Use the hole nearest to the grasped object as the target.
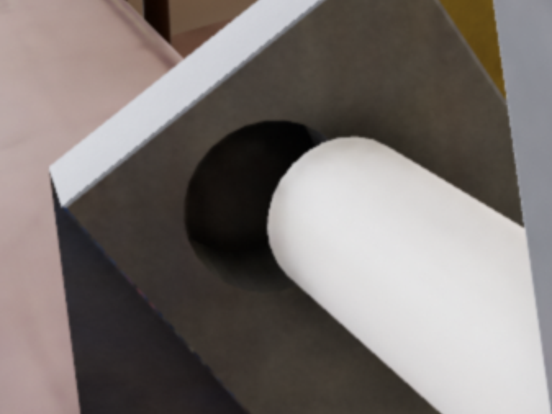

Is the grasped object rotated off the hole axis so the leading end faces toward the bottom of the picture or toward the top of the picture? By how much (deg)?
up, 6 degrees

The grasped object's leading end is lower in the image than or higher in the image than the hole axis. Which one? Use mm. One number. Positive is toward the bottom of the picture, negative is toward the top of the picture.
-0.2

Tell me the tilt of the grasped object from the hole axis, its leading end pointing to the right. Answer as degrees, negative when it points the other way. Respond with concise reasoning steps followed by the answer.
Leading end at (338, 211)
30 mm back along its center line: (450, 295)
If it were straight, that would be at (412, 276)
The difference has a component of 41.5 px to the right
At about 7.64 px/mm, that's 41.5 / 7.64 = 5.4 mm
Its tail end leans asin(5.4 / 30) = 10° that way, so its leading end points to the left
Answer: -10

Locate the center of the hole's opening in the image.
(272, 207)

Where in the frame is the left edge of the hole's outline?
(183, 215)

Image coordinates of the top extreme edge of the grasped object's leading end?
(342, 134)

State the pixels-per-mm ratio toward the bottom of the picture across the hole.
6.6

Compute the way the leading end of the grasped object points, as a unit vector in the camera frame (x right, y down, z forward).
[-0.47, -0.34, 0.81]

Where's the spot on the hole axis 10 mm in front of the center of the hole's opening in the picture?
(290, 226)

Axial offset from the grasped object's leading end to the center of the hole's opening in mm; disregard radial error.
5.5 mm

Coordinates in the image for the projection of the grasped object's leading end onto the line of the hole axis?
(282, 217)

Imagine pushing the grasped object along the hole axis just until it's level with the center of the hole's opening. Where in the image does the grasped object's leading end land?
(327, 202)
